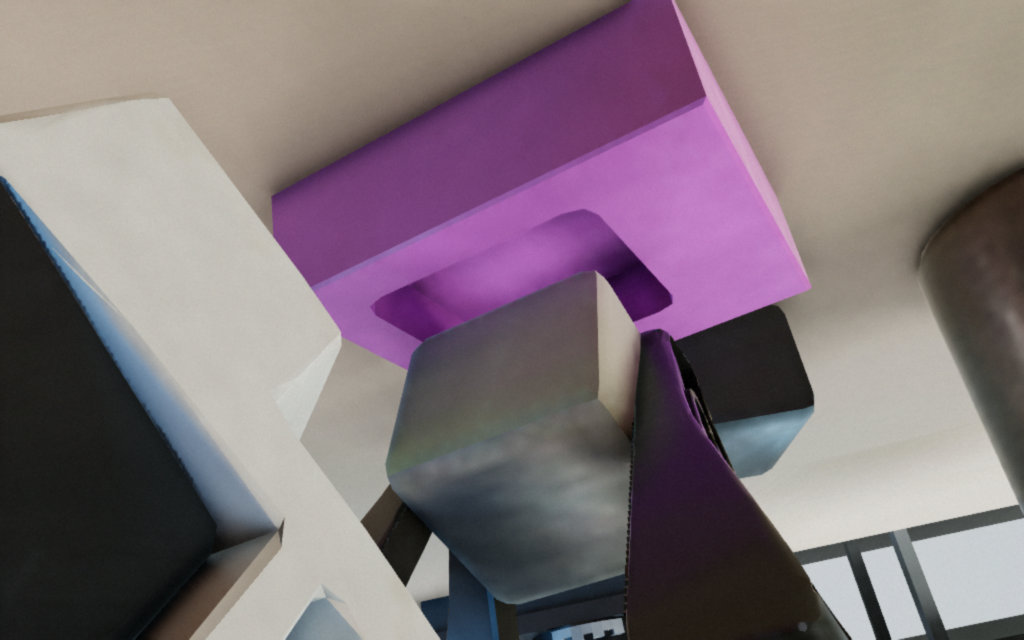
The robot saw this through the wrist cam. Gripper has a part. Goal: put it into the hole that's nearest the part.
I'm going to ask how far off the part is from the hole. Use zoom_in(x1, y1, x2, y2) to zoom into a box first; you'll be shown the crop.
zoom_in(260, 40, 860, 640)
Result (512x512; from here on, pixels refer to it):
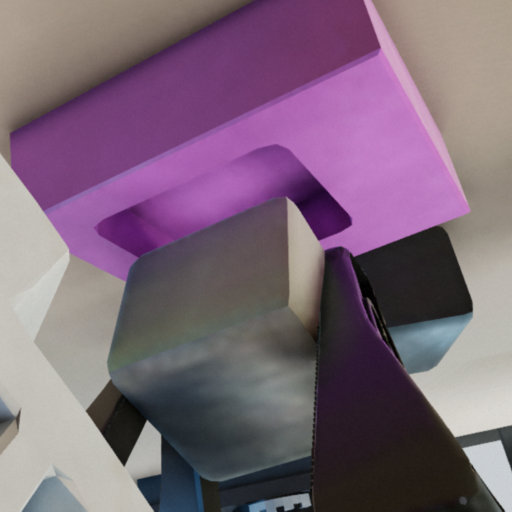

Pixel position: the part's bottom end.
[249, 284]

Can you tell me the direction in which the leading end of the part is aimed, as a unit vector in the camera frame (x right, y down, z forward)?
[0.06, -0.61, 0.79]

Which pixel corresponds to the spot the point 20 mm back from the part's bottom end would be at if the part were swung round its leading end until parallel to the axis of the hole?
[267, 369]

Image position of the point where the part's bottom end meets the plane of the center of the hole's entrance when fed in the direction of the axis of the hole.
[240, 243]

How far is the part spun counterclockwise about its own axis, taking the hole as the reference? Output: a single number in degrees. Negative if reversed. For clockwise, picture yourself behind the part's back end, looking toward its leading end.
0

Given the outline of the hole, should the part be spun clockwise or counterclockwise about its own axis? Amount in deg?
0°

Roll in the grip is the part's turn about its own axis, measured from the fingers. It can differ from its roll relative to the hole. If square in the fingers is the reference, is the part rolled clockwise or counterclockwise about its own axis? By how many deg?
1° counterclockwise

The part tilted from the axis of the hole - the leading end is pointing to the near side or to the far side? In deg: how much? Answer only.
26° to the far side

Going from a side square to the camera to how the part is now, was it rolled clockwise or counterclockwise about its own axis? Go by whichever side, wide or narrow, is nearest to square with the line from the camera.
counterclockwise

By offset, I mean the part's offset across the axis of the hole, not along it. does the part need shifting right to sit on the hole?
no

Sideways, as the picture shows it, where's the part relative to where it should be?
Too far right

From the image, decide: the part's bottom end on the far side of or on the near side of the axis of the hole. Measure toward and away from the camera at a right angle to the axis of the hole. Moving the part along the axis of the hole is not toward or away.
far side

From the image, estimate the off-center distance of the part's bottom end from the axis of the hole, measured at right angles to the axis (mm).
9.3
